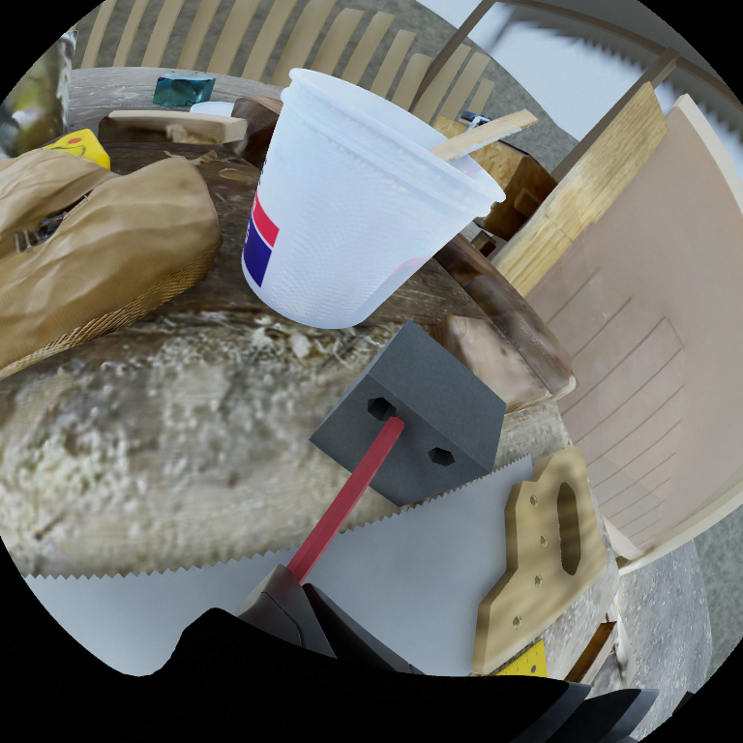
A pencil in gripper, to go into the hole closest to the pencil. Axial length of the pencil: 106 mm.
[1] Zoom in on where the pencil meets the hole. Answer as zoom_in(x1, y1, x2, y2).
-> zoom_in(350, 390, 470, 510)
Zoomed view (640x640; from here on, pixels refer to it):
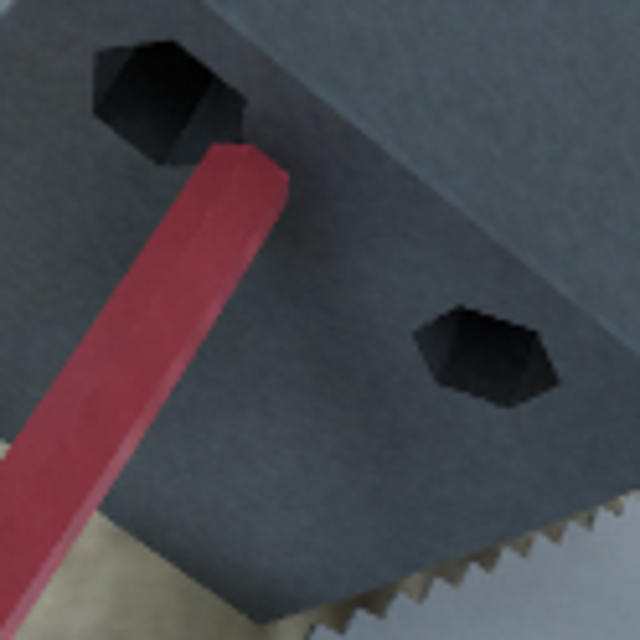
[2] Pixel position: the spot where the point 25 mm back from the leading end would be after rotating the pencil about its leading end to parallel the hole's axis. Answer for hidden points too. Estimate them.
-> (69, 492)
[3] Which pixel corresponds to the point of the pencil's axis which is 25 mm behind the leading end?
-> (41, 497)
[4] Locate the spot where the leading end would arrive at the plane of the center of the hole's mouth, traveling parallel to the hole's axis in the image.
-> (258, 157)
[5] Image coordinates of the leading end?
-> (249, 173)
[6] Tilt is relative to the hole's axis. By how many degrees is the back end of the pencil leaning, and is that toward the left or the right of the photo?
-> 3°, toward the left.
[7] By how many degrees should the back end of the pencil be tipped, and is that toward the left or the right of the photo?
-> 3°, toward the right.
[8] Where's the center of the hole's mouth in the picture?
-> (166, 106)
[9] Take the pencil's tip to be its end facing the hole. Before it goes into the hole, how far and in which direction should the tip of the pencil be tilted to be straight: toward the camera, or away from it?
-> 6° away from the camera
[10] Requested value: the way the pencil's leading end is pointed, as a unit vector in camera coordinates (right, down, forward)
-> [0.49, -0.62, 0.61]
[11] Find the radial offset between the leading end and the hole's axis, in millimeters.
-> 6.6 mm
